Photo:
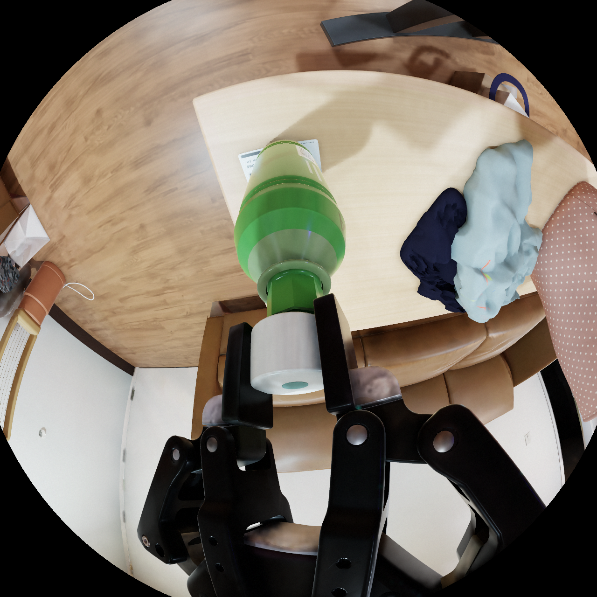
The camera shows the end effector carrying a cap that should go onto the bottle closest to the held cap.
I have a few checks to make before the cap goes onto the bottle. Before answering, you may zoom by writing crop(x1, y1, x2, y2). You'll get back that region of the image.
crop(220, 280, 350, 410)
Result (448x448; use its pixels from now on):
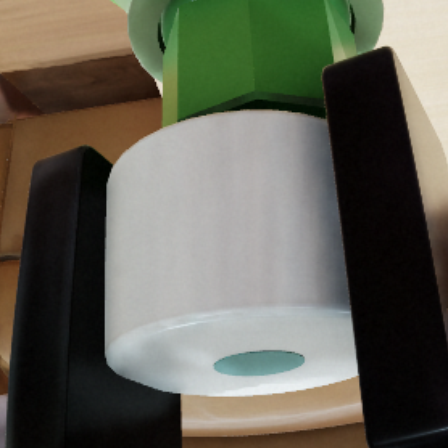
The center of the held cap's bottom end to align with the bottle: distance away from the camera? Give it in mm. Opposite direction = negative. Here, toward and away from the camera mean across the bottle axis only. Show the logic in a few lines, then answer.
Leading end at (244, 183), bottle at (266, 154)
Gap along the axis ≈ 5.0 mm
Pushed straight on, it lands at (241, 145)
Its miss has a component of 10.5 px nearer to the camera
Scale that way ≈ 4.71 px/mm
Offset = 10.5 / 4.71 = 2.2 mm
Answer: 2.2
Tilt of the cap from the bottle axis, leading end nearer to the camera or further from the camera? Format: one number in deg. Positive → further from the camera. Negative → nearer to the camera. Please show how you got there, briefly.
If it were straight, the cap would be seen about 60° from end-on
It's seen about 61° from end-on
Its tail end leans 61 - 60 = 1° further from the camera, so its leading end points nearer to the camera
Answer: -1
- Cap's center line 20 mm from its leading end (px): (258, 357)
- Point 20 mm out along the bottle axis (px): (280, 315)
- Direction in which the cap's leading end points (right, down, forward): [-0.09, -0.79, 0.61]
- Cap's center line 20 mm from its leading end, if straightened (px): (255, 356)
